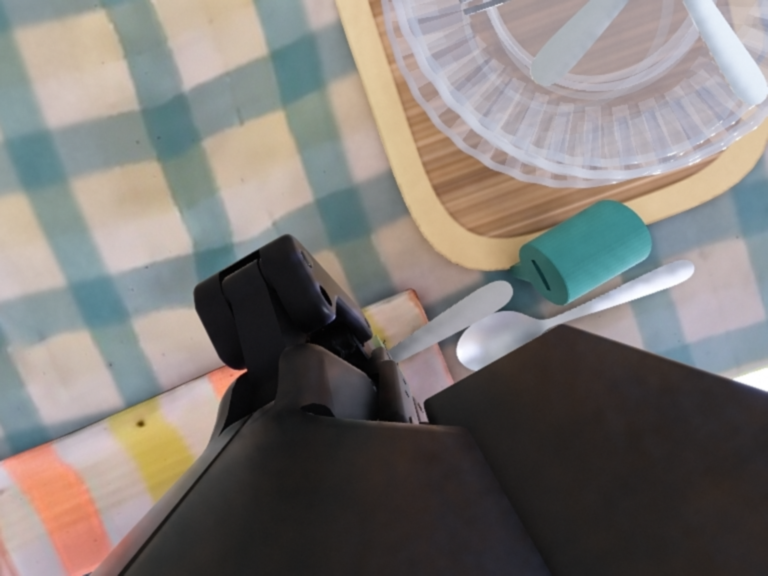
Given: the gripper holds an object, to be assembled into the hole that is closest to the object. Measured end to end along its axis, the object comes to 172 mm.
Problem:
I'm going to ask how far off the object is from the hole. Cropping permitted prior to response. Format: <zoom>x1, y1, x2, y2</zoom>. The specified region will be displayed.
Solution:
<zoom>420, 180, 600, 360</zoom>
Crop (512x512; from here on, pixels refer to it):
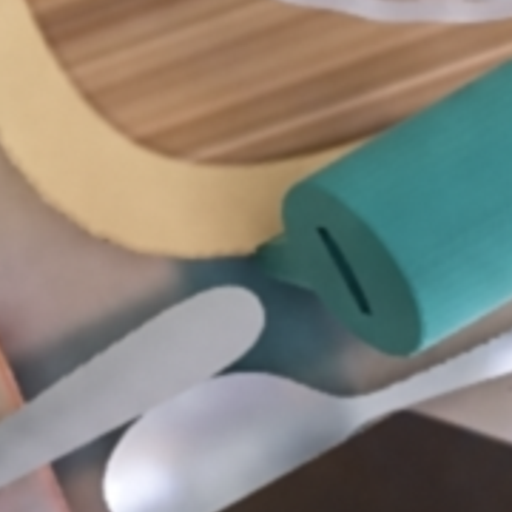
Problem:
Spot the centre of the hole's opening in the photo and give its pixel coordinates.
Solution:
(346, 271)
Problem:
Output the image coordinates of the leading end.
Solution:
(259, 303)
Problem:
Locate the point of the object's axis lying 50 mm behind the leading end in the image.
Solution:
(32, 433)
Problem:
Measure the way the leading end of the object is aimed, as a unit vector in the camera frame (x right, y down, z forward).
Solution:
[0.87, -0.50, 0.00]
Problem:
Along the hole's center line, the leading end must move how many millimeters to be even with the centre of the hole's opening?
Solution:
17.5 mm
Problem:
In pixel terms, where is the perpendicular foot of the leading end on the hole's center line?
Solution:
(266, 317)
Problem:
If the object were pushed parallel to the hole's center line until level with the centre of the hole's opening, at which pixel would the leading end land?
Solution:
(339, 256)
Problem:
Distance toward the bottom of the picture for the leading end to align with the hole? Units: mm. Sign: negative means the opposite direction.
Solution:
3.0
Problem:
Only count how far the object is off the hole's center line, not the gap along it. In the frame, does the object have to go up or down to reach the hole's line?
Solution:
It has to go down in the frame.
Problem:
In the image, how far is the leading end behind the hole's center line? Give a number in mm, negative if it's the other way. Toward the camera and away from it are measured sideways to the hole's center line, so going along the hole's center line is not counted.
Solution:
-1.6
